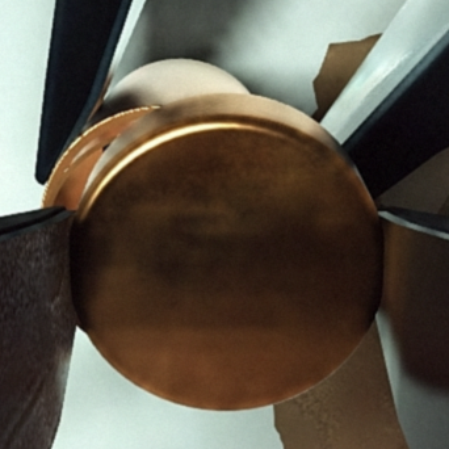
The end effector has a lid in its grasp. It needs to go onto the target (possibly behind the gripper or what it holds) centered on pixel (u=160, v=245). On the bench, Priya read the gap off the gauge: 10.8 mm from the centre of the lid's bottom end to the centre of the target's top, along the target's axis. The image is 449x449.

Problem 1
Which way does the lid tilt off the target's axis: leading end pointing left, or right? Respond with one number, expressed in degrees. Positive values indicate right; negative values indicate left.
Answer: -1
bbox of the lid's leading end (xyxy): [78, 92, 370, 365]
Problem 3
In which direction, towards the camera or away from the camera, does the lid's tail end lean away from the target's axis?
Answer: away
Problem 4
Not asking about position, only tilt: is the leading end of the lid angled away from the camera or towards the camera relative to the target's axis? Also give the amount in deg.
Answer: towards, 5 deg
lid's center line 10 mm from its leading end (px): (226,271)
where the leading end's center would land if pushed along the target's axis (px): (224,207)
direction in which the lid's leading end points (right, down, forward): [0.00, -0.24, 0.97]
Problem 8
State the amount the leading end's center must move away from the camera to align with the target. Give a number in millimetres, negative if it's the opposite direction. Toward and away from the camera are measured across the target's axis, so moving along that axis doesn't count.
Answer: 5.7
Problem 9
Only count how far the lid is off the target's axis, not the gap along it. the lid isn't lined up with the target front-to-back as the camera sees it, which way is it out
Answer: forward, toward the camera
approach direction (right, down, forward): [0.01, -0.16, 0.99]
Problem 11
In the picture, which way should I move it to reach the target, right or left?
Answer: left
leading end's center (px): (224,234)
